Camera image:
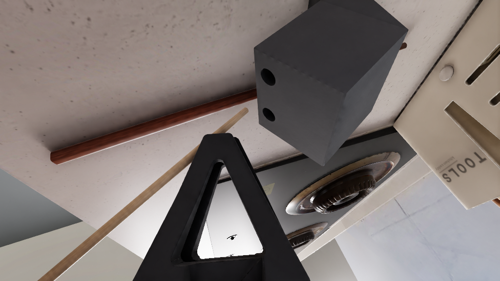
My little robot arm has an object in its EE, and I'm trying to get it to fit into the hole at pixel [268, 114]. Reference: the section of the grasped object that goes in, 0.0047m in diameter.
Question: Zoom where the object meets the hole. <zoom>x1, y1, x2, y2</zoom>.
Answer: <zoom>200, 50, 300, 150</zoom>
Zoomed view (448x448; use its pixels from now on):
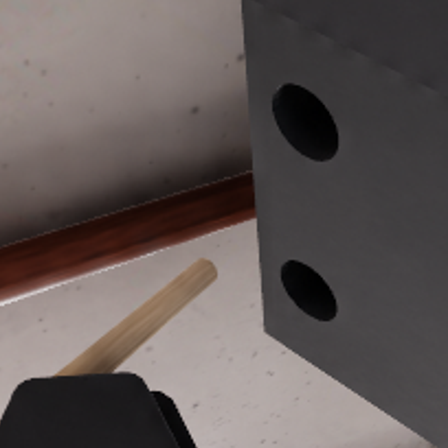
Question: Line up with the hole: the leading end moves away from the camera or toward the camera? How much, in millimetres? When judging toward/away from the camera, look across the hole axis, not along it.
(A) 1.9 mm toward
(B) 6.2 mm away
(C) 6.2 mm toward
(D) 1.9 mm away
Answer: C
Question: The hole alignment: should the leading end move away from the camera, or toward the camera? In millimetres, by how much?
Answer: Toward, 6.2 mm
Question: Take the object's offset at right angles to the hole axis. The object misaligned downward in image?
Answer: No
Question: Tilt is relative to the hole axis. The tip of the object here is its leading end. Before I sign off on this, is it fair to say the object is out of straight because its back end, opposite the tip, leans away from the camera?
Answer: Yes
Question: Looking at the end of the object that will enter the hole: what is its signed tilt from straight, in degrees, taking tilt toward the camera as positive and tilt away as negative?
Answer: 8°
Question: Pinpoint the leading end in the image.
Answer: (211, 265)
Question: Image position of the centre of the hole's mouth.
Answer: (308, 291)
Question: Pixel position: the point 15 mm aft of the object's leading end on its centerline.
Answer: (120, 342)
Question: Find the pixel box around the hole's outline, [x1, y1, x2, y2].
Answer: [280, 260, 337, 321]
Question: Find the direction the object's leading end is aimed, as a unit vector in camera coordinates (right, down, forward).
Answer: [0.72, -0.65, 0.25]
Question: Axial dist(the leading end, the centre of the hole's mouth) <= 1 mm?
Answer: No
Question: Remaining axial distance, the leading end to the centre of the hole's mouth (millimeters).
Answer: 4.6 mm
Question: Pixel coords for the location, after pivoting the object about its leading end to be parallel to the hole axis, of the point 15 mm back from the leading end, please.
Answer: (123, 338)
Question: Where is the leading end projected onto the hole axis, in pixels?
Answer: (283, 313)
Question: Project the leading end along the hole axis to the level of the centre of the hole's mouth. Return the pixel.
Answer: (236, 244)
